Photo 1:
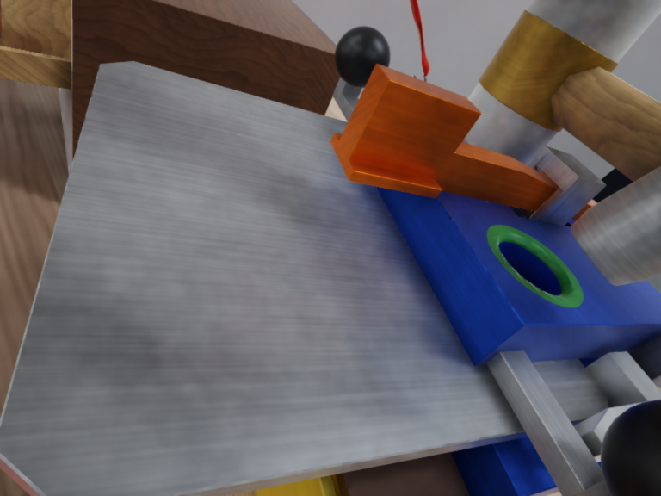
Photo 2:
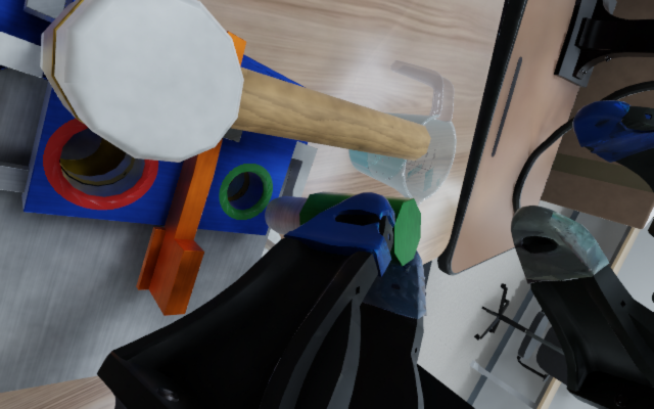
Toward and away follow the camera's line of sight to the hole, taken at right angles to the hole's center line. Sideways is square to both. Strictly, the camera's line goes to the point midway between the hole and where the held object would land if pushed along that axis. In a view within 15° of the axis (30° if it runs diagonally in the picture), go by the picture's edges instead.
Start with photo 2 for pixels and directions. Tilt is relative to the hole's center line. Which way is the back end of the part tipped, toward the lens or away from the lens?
Away from the lens

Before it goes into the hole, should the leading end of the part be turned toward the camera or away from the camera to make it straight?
away

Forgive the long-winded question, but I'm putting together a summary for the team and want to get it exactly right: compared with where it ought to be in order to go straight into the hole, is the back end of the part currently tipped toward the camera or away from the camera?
Away

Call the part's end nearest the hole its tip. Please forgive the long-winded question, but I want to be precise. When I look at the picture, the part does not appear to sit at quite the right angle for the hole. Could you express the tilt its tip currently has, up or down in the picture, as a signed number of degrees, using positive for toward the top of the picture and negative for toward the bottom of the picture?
-17.2°

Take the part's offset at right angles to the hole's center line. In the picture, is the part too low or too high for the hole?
It's too low in the picture.

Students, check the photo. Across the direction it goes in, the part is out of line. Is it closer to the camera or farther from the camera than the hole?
Farther

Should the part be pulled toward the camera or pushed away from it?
pulled
